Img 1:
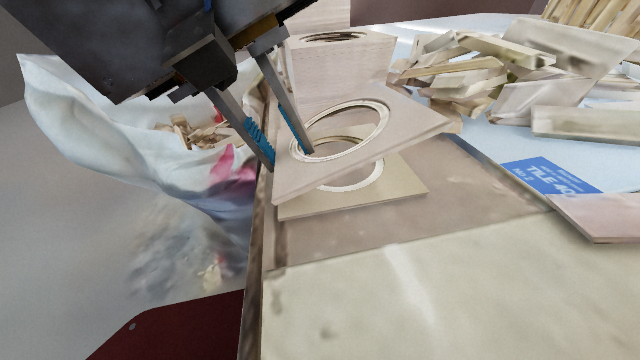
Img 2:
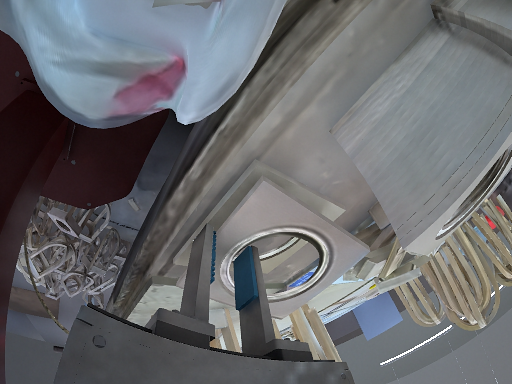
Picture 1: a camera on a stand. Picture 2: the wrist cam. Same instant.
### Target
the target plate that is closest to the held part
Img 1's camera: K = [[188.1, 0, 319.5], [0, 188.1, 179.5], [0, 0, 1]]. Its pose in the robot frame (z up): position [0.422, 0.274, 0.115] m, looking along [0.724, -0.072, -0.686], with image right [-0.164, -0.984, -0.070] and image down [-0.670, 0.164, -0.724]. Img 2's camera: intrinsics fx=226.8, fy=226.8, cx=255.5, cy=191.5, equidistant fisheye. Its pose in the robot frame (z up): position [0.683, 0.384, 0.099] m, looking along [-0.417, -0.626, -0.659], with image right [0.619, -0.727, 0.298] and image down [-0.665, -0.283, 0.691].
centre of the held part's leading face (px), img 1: (337, 131)
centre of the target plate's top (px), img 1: (337, 158)
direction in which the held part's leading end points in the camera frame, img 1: [0.40, 0.69, 0.60]
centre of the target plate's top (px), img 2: (264, 238)
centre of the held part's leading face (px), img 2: (275, 268)
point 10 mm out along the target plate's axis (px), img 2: (267, 247)
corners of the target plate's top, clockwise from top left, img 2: (257, 164), (346, 210), (267, 273), (172, 264)
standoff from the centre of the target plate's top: 32 mm
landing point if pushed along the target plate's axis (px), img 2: (263, 238)
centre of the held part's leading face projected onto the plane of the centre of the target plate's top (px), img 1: (337, 159)
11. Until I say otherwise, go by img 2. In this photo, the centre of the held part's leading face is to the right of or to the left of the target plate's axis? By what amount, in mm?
1 mm left
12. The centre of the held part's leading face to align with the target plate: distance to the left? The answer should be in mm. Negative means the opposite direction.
-1
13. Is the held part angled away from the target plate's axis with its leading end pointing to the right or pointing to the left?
right
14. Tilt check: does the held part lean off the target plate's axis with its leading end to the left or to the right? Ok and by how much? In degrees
7.1° right
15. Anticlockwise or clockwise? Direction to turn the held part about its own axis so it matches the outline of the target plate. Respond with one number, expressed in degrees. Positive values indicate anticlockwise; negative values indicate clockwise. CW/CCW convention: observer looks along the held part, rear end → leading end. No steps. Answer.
-0.2
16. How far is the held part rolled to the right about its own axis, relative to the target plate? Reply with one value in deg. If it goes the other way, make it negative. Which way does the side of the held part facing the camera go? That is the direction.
-0.2
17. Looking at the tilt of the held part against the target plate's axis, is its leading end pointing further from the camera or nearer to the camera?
further
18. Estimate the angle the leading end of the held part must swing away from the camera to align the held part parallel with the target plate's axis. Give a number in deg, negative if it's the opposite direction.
-18.5
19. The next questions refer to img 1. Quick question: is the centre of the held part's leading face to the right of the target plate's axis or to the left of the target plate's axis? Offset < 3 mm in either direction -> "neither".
neither
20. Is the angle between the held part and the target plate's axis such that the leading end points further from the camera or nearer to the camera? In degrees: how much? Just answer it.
0.9° nearer
